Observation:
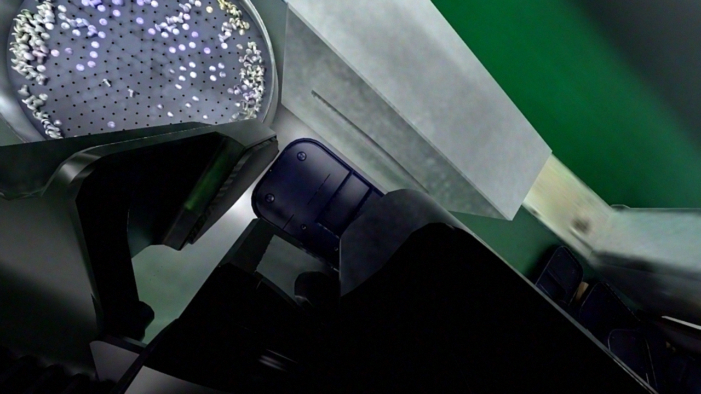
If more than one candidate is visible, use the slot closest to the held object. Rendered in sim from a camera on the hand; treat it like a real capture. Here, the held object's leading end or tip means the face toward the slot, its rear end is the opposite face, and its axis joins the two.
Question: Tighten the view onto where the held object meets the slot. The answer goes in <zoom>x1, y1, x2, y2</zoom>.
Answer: <zoom>200, 10, 500, 310</zoom>
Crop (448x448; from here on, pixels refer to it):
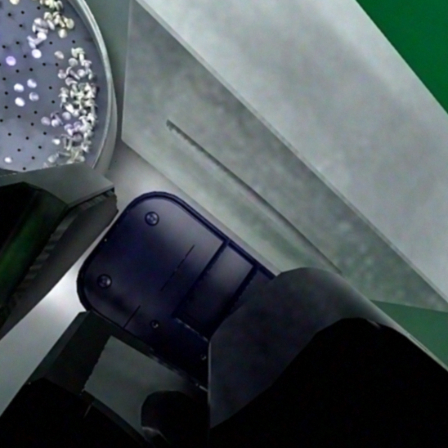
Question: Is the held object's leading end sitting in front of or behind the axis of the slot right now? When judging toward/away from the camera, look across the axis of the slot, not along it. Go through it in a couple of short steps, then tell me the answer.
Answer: Leading end at [243, 249], slot at [265, 207]
Gap along the axis ≈ 12.6 mm
Pushed straight in, it lands at [266, 217]
Its miss has a component of 7.8 px away from the viewer
Scale that way ≈ 1.18 px/mm
Offset = 7.8 / 1.18 = 6.6 mm
Final answer: Behind
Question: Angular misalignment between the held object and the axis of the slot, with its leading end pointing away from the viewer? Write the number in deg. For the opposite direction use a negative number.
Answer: 1
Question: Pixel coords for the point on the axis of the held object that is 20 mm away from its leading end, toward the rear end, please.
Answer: [206, 303]
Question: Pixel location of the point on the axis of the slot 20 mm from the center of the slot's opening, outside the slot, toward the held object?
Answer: [226, 262]
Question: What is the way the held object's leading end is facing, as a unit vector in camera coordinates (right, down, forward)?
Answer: [0.56, -0.81, 0.14]
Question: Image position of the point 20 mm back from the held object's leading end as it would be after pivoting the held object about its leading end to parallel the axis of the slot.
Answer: [205, 303]
